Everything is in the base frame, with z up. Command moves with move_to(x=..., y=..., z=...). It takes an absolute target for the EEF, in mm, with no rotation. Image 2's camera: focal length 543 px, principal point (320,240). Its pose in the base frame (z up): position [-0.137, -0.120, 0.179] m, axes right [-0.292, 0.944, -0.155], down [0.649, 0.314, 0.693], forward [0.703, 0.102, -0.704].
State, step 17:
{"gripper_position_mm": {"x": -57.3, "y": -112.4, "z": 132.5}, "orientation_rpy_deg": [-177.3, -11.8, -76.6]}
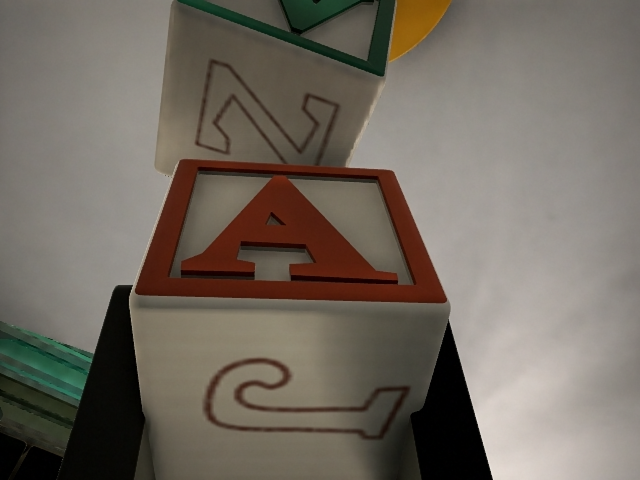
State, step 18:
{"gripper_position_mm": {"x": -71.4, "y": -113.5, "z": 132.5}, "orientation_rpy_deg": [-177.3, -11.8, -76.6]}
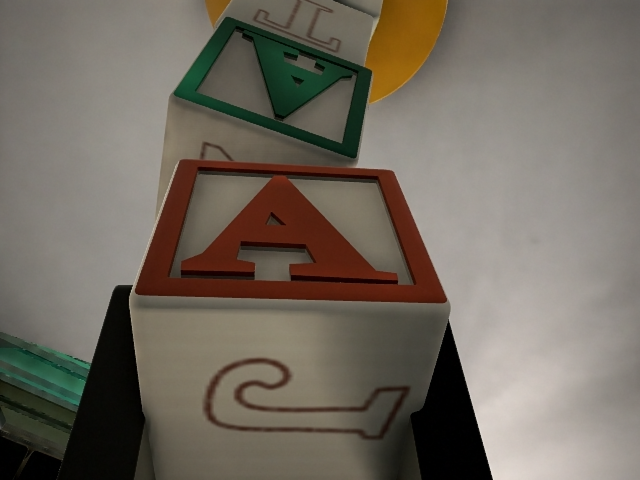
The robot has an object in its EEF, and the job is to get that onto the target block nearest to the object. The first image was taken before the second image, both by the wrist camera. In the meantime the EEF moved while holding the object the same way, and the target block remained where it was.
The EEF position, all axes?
{"x": -71.4, "y": -113.5, "z": 132.5}
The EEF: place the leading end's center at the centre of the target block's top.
move_to(x=-68.6, y=-121.9, z=121.4)
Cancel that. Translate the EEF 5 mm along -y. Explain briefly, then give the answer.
Now at {"x": -71.4, "y": -113.5, "z": 132.5}
Move by {"x": 0.0, "y": -5.0, "z": 0.0}
x: -71.4 + 0.0 = -71.4
y: -113.5 - 5.0 = -118.5
z: 132.5 + 0.0 = 132.5
Answer: move_to(x=-71.4, y=-118.5, z=132.5)
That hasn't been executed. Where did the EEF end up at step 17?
{"x": -57.3, "y": -112.4, "z": 132.5}
